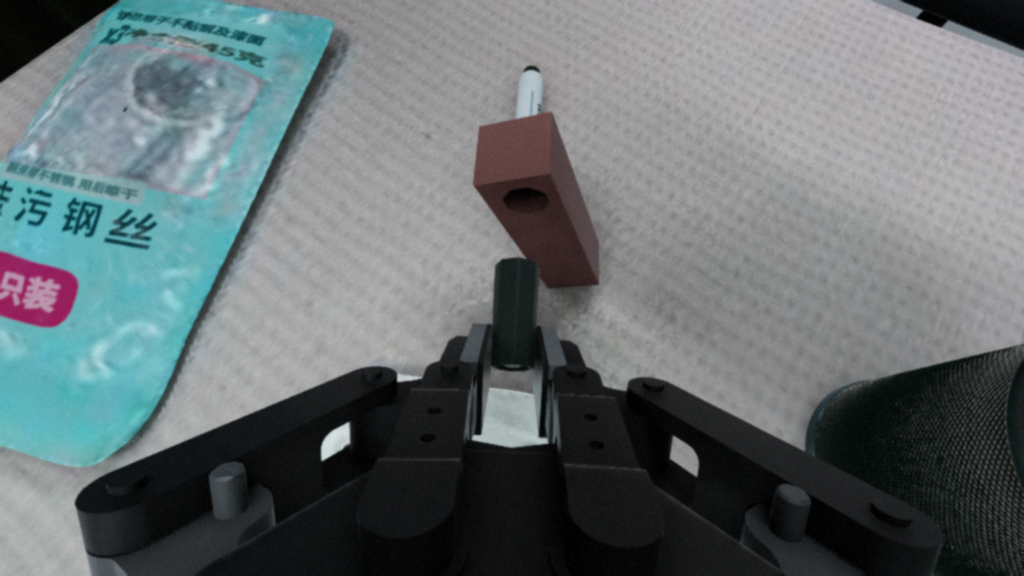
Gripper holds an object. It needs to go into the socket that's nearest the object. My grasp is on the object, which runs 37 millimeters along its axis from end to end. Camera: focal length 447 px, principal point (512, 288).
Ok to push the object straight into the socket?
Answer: No. Move the object 1.8 mm right and 6.5 mm closer to the camera. Then push it straight in.
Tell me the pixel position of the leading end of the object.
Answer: (517, 266)
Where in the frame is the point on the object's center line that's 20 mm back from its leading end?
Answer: (514, 319)
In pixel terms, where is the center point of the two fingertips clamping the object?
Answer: (512, 359)
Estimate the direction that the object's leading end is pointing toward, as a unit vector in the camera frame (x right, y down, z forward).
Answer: [0.05, -0.93, 0.37]
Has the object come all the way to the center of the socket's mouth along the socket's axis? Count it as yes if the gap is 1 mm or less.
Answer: no
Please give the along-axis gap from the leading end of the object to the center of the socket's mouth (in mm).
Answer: 23.3
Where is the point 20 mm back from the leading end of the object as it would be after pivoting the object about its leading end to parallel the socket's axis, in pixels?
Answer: (514, 319)
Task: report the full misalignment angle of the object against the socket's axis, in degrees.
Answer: 1
